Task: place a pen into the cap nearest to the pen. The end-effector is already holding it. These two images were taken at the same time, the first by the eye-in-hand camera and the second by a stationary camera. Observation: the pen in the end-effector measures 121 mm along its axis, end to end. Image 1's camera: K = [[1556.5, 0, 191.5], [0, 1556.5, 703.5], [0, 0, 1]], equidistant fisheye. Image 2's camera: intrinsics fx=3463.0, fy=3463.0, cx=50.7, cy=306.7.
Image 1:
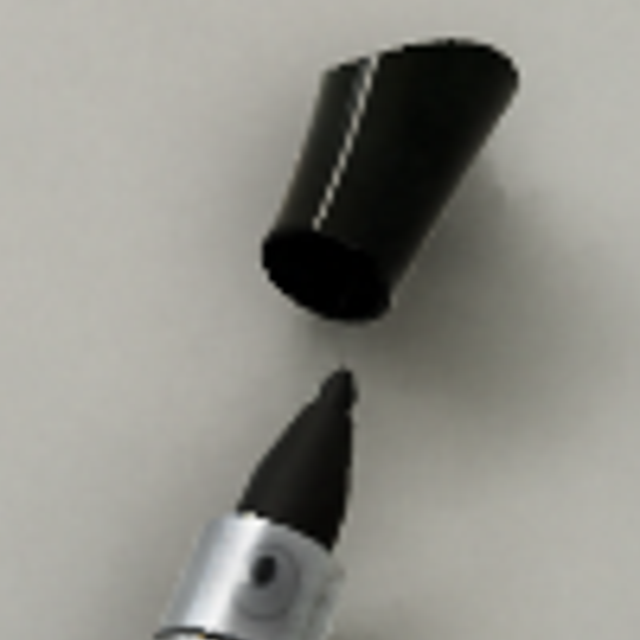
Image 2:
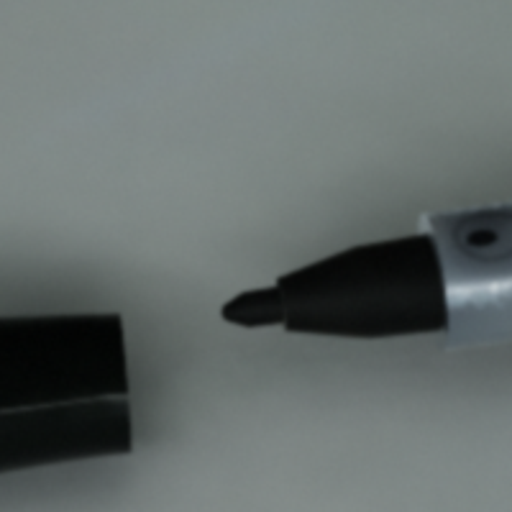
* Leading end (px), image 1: [347, 369]
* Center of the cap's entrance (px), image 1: [325, 275]
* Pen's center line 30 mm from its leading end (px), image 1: [251, 613]
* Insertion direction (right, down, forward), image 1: [0.43, -0.84, 0.33]
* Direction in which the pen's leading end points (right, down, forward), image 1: [0.35, -0.88, 0.33]
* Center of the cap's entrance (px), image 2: [125, 383]
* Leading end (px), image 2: [220, 313]
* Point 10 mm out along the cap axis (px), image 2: [216, 376]
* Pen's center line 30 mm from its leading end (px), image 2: [487, 274]
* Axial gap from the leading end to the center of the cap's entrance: 11.2 mm
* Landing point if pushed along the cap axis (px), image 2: [119, 321]
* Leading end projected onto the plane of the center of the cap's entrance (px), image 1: [386, 293]
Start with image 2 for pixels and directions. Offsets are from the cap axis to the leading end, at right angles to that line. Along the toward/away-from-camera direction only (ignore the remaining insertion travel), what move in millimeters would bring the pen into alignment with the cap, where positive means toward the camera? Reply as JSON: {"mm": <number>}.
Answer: {"mm": 2.3}
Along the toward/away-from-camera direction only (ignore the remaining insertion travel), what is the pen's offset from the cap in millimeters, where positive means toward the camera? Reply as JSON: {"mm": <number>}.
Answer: {"mm": -2.3}
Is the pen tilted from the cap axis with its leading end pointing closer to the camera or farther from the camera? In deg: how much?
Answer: Closer, 3°
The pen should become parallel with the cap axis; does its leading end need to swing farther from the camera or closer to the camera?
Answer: Farther
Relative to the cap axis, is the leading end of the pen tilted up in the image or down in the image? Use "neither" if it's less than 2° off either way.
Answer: Down
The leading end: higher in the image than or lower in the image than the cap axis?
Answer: Higher
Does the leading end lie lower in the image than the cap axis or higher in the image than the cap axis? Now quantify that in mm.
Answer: Higher, 6.9 mm
